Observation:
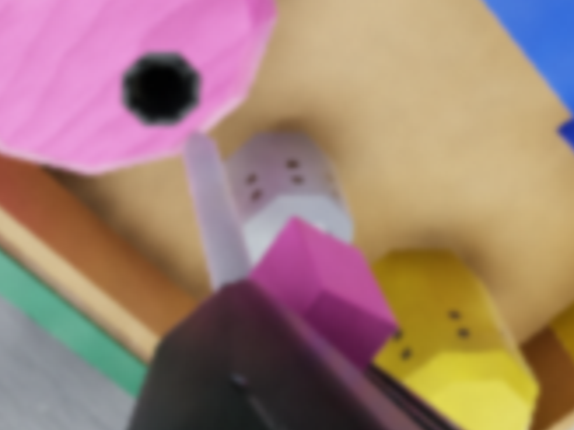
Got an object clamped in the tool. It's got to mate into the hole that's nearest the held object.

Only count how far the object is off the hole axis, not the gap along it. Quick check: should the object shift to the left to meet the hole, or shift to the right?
It should shift to the left.
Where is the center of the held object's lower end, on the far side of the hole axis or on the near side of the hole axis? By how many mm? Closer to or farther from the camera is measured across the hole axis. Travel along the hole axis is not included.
3.0 mm to the far side
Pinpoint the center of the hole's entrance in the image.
(161, 89)
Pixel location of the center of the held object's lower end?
(195, 136)
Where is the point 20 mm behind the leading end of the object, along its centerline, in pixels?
(218, 222)
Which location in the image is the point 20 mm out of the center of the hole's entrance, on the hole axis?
(171, 166)
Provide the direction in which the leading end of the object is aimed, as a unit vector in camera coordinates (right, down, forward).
[-0.19, -0.35, 0.92]
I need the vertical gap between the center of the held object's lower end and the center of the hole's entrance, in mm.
8.3
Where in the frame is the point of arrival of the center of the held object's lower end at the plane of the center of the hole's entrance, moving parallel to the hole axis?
(190, 106)
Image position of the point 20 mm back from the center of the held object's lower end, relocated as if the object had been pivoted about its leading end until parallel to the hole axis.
(212, 227)
